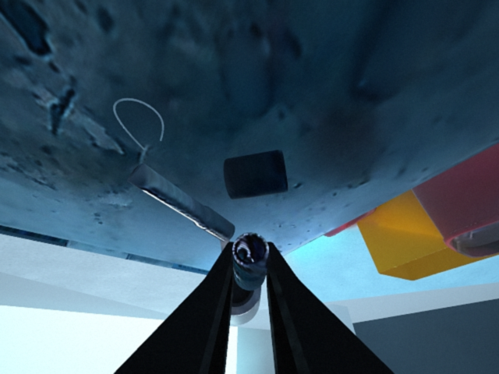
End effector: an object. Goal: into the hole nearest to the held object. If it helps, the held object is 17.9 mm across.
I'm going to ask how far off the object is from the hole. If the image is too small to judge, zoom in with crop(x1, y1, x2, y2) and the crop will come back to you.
crop(170, 220, 310, 360)
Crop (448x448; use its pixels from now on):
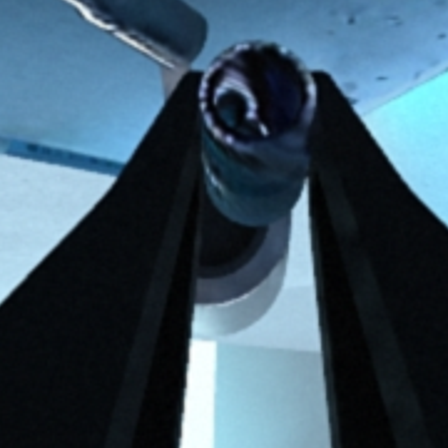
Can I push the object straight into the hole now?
No. Shift the object 10 mm to the left and 9 mm further from the camera. Then guide it straight in.
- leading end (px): [255, 171]
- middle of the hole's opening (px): [211, 211]
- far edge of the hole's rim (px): [207, 162]
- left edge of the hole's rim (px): [163, 219]
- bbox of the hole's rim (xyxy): [163, 162, 259, 266]
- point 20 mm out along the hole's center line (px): [206, 183]
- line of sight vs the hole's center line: 17°
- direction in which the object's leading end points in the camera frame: [-0.01, 0.68, 0.74]
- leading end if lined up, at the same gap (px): [196, 132]
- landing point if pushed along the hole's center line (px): [256, 244]
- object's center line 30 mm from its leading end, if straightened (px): [253, 97]
